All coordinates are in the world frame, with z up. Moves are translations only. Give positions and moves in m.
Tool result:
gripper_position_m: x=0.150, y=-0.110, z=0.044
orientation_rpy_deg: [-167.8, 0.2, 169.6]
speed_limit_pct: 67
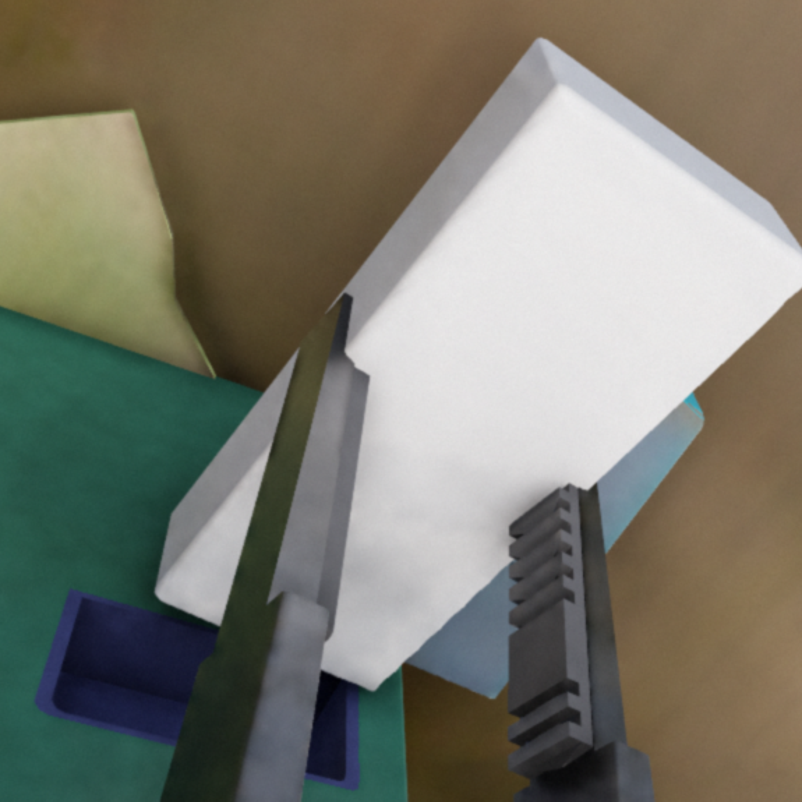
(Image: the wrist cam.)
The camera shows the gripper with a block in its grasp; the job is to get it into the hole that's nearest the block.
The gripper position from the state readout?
x=0.150, y=-0.110, z=0.044

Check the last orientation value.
[-167.8, 0.2, 169.6]
